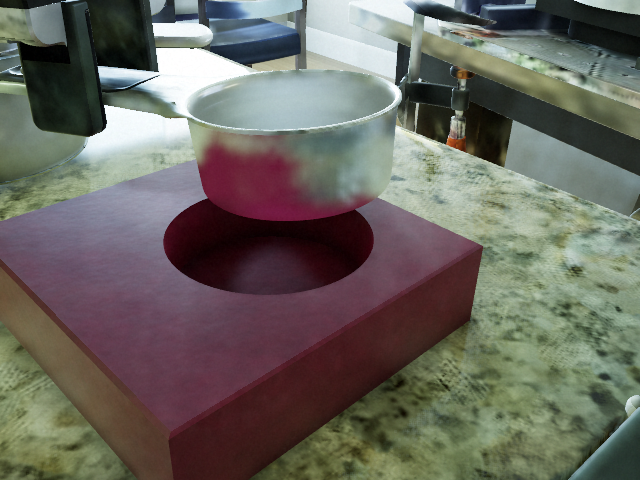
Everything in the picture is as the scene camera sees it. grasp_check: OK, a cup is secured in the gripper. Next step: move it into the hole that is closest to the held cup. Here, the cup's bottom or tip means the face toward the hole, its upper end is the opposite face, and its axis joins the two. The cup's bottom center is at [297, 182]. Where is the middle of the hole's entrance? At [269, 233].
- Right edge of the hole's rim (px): [373, 233]
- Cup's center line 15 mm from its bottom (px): [294, 133]
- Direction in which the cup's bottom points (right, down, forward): [0.04, 0.88, 0.47]
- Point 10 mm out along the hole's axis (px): [269, 201]
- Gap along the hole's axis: 8.0 mm
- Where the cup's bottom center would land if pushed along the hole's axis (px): [297, 207]

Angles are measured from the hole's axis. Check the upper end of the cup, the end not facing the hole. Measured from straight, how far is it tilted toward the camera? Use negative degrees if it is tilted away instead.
-3°

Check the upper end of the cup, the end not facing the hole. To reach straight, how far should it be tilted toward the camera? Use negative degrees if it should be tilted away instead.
3°

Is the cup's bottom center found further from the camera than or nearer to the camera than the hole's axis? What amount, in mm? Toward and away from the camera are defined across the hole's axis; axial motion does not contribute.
15.7 mm further

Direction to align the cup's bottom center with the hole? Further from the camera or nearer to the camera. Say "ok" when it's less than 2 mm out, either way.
Nearer

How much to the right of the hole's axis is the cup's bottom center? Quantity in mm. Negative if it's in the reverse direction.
7.8

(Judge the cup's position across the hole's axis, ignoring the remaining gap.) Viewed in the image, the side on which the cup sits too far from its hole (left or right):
Right
